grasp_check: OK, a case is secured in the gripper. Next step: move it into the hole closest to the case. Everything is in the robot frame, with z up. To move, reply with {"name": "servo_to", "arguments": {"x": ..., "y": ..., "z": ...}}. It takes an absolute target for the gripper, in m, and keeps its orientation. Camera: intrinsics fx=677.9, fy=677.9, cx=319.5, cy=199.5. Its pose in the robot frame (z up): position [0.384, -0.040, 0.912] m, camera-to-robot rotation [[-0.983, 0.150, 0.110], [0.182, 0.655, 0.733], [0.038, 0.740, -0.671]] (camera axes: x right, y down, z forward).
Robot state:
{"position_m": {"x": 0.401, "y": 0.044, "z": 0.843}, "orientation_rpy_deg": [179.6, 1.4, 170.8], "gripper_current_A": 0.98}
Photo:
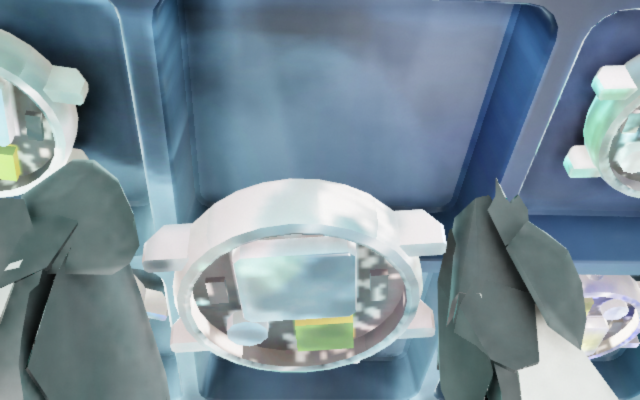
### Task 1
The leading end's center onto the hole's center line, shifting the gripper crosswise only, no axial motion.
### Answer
{"name": "servo_to", "arguments": {"x": 0.393, "y": 0.045, "z": 0.843}}
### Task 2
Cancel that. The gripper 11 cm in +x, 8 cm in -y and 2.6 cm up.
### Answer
{"name": "servo_to", "arguments": {"x": 0.511, "y": -0.036, "z": 0.869}}
